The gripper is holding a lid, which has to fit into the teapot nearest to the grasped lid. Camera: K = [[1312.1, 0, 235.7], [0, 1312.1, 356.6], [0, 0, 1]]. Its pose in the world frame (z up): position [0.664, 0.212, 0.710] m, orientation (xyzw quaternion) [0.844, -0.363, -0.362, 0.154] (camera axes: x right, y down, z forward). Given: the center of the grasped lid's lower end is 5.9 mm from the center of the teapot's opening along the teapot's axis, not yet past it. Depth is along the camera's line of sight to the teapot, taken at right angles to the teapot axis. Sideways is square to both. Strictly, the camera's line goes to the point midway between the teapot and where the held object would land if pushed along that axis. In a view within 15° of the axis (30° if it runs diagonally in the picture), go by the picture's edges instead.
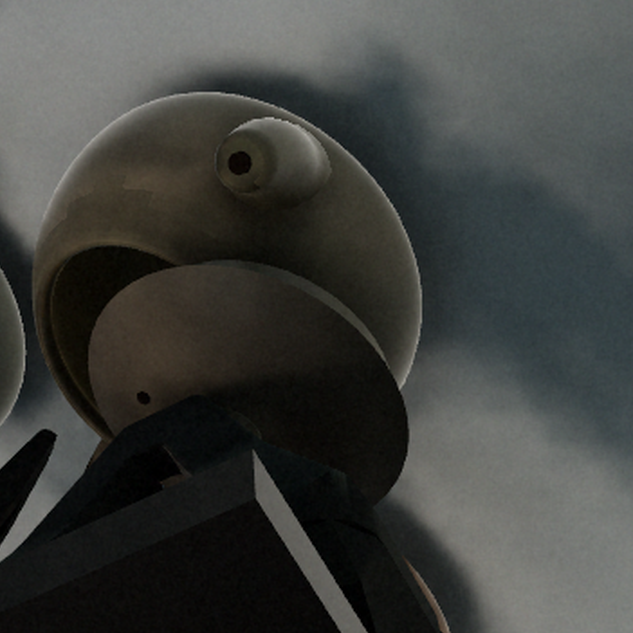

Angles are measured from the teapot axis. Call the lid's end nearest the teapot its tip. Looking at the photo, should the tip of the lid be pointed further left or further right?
It should be pointed further right.
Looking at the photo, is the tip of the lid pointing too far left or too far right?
It's pointing too far left.
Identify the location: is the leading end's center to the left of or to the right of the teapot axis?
Right
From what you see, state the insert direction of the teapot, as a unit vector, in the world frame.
[0.00, 0.00, -1.00]
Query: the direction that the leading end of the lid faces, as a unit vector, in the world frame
[-0.06, 0.17, -0.98]
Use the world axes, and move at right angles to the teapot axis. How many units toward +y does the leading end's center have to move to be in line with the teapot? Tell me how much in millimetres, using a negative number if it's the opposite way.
15
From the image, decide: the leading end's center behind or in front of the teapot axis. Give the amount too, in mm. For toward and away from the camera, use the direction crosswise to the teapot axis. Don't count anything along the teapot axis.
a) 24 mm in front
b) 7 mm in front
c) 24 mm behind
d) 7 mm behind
a
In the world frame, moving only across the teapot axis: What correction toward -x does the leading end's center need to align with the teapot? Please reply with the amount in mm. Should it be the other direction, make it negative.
24
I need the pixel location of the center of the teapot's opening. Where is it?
[150, 364]
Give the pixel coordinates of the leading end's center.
[260, 374]
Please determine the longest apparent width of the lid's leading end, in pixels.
278
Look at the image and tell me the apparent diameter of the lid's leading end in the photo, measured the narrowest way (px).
200
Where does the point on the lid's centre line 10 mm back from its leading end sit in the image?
[239, 413]
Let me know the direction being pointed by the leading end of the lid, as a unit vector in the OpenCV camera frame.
[0.34, -0.60, 0.72]
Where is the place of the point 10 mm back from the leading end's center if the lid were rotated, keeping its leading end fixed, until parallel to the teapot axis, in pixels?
[228, 408]
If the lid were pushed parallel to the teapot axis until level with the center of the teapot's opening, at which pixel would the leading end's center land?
[277, 355]
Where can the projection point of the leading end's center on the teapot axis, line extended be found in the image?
[131, 381]
